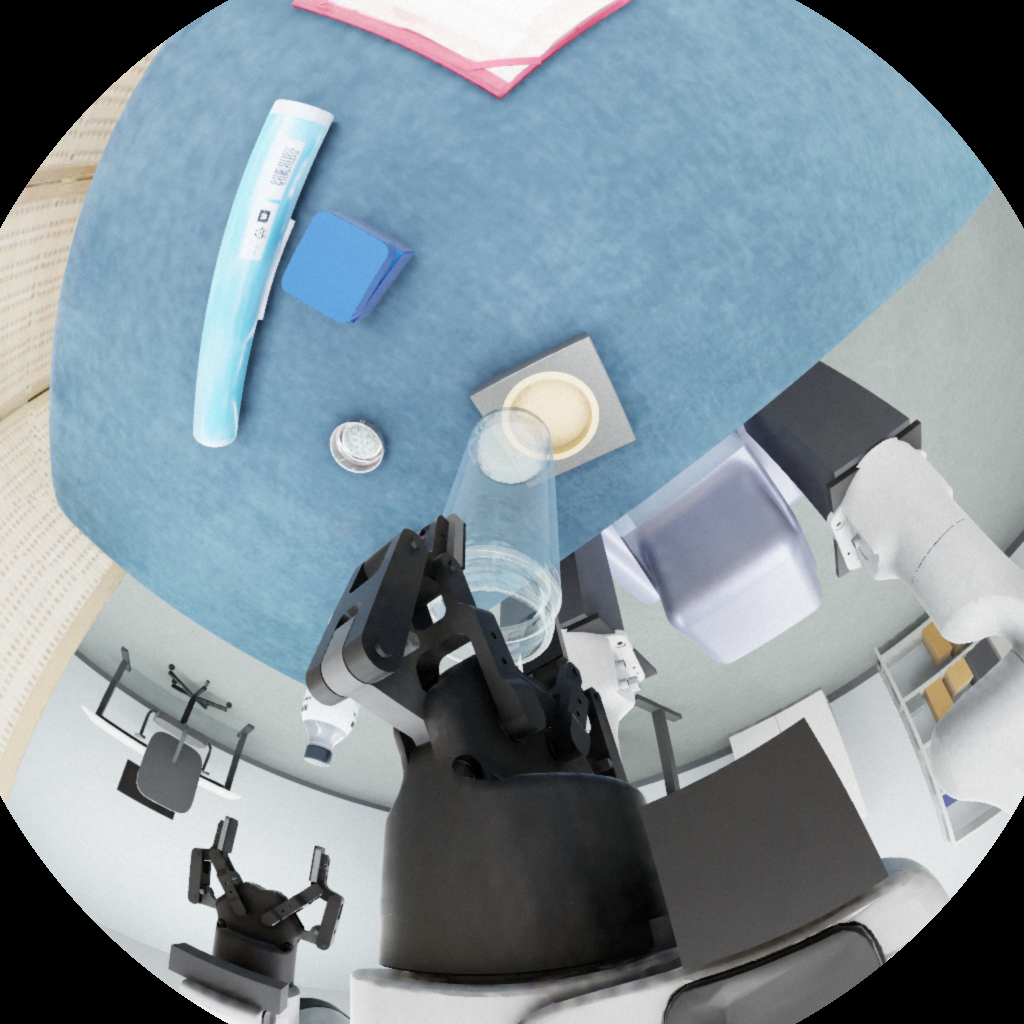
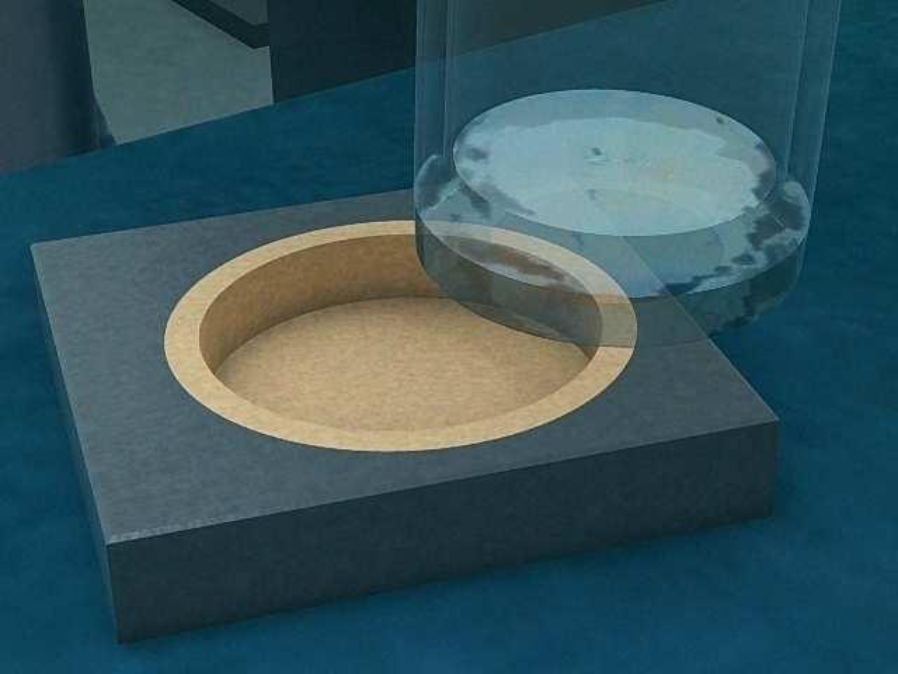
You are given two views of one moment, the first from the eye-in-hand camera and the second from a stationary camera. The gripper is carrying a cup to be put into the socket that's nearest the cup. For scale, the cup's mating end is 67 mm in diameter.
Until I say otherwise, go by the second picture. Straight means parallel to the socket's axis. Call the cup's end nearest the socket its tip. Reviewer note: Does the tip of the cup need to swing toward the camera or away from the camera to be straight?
The tip needs to swing 2.6° toward the camera.
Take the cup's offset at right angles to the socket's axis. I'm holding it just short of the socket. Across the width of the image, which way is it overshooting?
To the right.
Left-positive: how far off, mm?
-35 mm
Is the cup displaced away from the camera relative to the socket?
Yes
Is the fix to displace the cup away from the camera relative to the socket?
No
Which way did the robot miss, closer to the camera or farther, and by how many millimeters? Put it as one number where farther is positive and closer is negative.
+14 mm
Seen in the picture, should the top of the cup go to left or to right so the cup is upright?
left
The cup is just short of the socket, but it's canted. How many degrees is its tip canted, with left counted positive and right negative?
+2.5°
